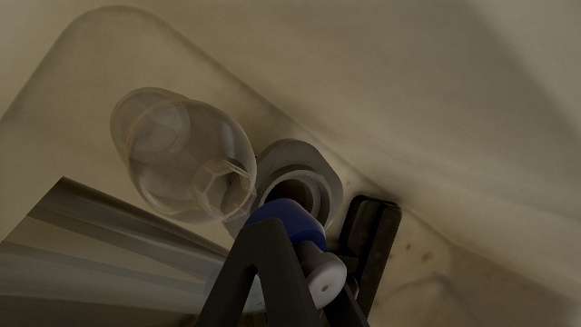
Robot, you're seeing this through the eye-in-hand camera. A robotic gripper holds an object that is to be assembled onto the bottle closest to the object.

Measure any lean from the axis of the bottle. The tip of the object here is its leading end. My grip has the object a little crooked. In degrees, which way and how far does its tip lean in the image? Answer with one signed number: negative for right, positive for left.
6.8°
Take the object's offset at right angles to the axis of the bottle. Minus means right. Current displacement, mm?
-8.8 mm
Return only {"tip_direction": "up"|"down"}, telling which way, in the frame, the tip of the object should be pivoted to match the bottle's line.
{"tip_direction": "down"}
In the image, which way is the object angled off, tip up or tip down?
Tip up
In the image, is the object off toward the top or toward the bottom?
Bottom
